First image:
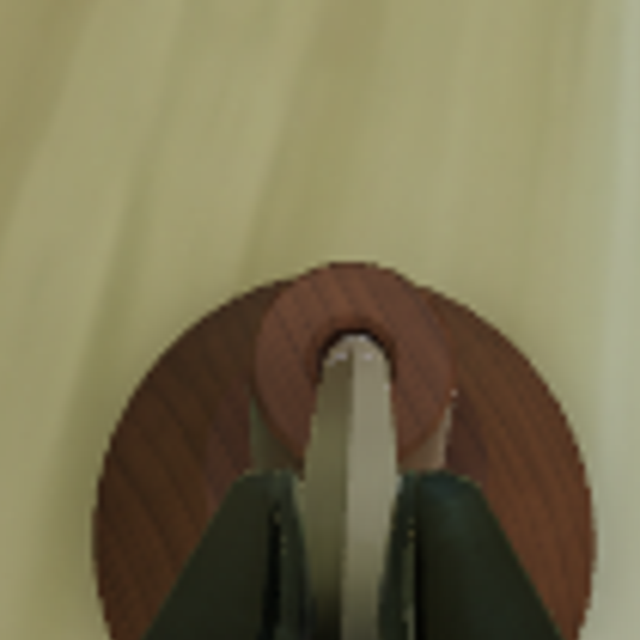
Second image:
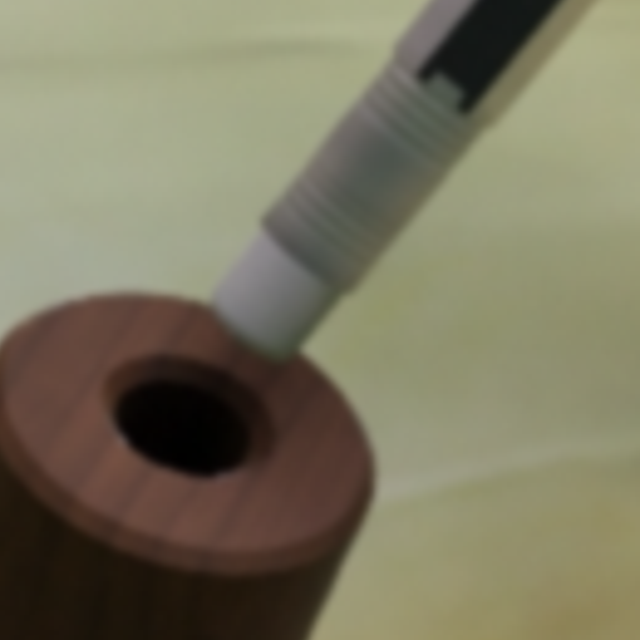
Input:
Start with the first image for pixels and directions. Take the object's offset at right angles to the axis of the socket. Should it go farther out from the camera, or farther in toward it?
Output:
Farther out from the camera, 3 mm.
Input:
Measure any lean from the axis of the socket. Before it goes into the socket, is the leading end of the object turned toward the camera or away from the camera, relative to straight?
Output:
away
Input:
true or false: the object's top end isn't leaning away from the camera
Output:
true
